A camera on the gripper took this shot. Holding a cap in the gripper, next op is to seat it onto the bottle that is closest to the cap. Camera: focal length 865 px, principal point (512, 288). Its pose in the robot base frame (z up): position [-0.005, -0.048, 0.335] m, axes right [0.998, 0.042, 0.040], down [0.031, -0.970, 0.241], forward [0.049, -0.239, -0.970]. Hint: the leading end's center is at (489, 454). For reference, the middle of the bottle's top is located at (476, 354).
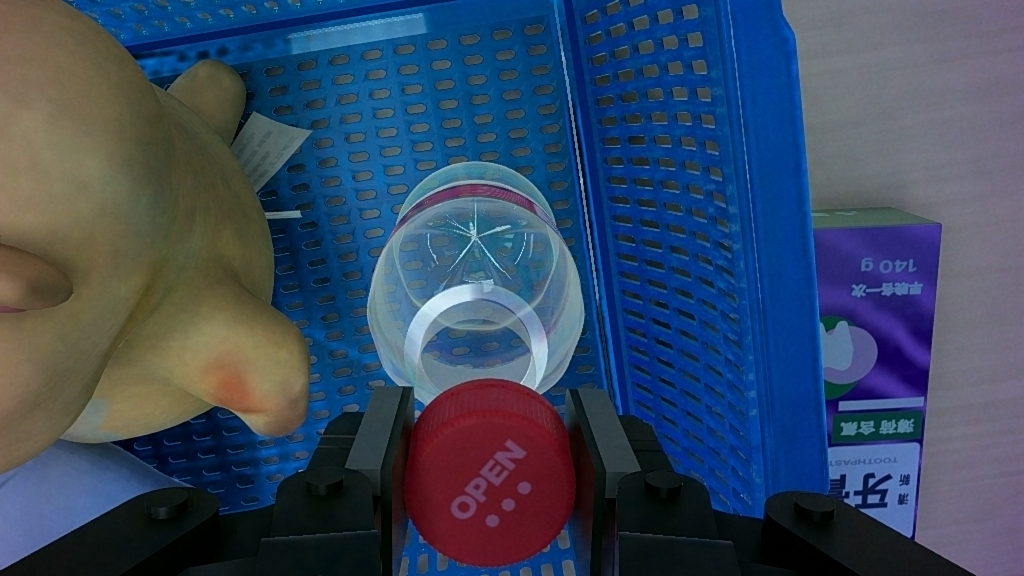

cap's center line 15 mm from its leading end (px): (490, 494)
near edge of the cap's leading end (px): (488, 377)
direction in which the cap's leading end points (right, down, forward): [-0.03, -0.24, 0.97]
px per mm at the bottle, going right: 4.5
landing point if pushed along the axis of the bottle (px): (486, 376)

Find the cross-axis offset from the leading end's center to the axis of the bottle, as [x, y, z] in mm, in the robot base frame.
[-2.5, 5.2, 0.0]

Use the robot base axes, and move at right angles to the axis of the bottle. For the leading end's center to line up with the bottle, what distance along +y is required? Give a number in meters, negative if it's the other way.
0.005

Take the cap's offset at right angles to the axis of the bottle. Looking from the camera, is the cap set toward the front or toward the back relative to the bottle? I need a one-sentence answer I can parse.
It is set toward the back.

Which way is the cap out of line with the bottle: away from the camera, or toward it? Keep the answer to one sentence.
It is out of line away from the camera.

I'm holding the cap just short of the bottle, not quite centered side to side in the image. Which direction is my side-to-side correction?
Leftward.

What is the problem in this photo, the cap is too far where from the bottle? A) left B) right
B

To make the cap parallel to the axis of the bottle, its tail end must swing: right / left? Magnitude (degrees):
0 degrees

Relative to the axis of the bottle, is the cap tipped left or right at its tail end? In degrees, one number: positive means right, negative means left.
0

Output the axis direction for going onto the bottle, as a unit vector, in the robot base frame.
[0.00, 0.00, -1.00]
